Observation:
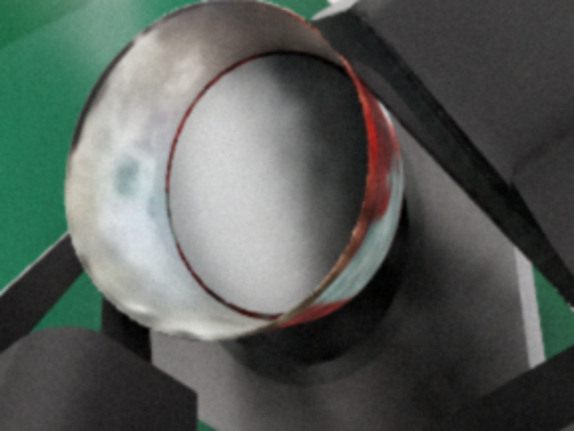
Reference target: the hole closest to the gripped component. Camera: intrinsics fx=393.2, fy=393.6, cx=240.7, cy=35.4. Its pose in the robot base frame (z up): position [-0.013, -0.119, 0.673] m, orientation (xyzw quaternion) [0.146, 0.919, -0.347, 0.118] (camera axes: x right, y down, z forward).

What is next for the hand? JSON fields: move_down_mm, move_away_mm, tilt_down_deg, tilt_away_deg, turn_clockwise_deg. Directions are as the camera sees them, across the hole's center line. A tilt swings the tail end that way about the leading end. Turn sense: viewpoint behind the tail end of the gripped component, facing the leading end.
{"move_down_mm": 10.9, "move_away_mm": 1.1, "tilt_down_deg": -1, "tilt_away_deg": 7, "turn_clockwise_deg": 0}
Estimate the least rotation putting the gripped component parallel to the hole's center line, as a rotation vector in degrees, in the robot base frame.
[5, 5, -2]
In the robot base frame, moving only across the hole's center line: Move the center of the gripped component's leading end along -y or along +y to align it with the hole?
+y
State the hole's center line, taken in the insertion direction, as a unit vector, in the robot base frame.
[-0.33, 0.00, -0.94]
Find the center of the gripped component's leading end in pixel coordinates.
(267, 166)
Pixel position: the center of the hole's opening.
(281, 208)
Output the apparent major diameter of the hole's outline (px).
271
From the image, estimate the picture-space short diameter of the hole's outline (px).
215
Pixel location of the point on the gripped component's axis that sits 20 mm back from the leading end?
(235, 153)
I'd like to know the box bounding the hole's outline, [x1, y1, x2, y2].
[192, 94, 408, 364]
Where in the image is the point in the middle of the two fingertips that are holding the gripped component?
(218, 128)
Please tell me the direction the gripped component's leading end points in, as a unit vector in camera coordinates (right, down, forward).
[0.52, 0.43, 0.74]
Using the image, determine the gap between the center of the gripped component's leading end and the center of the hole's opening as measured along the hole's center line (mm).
16
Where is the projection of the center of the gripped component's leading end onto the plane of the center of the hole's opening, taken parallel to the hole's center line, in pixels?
(293, 177)
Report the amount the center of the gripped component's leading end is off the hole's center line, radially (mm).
11
